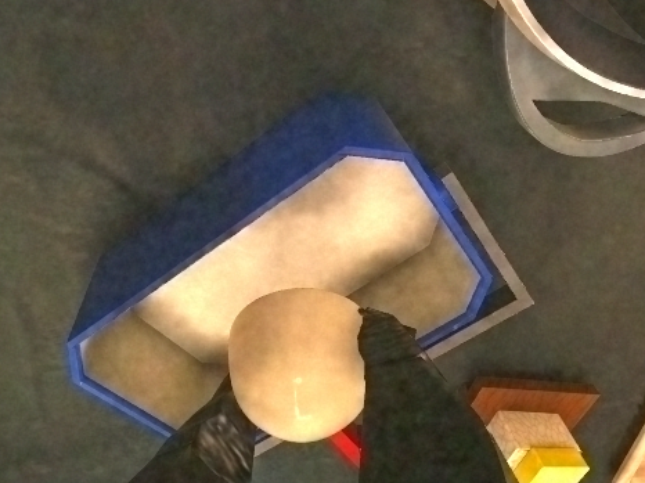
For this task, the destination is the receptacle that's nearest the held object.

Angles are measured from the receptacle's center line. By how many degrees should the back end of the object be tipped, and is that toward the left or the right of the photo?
5°, toward the right.
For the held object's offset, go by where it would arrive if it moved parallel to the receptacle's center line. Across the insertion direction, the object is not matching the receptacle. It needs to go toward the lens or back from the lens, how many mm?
Back from the lens, 9.8 mm.
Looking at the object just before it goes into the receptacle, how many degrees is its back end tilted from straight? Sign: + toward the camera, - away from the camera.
-4°
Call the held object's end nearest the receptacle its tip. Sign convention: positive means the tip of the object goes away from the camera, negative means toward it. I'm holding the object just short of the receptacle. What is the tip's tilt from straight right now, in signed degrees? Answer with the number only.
-4
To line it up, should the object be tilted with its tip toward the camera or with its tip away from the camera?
Tilt it 4° with its tip away from the camera.
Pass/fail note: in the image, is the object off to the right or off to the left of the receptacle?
Off to the right
